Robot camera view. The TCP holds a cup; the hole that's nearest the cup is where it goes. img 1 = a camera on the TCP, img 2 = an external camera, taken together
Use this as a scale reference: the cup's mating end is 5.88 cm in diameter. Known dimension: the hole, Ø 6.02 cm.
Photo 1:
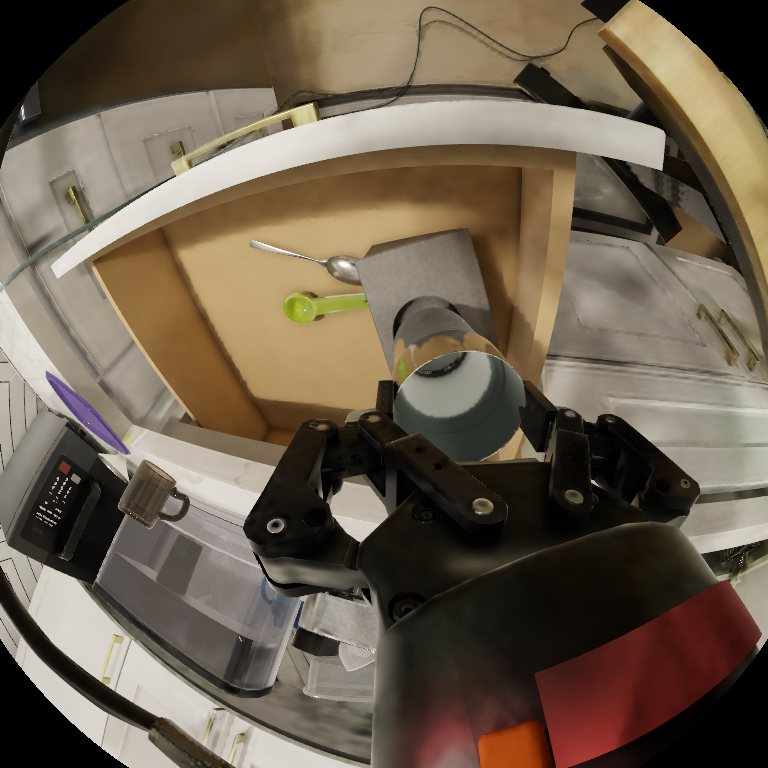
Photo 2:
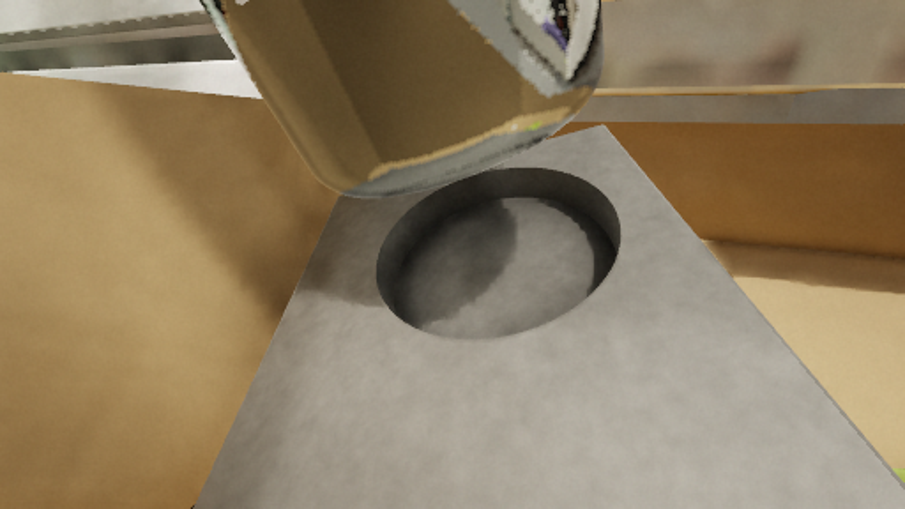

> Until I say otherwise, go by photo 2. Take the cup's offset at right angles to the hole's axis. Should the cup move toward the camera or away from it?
toward
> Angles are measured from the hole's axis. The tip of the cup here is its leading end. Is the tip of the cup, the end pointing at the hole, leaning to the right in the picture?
Yes
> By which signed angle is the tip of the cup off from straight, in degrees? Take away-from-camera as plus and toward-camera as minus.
-10°
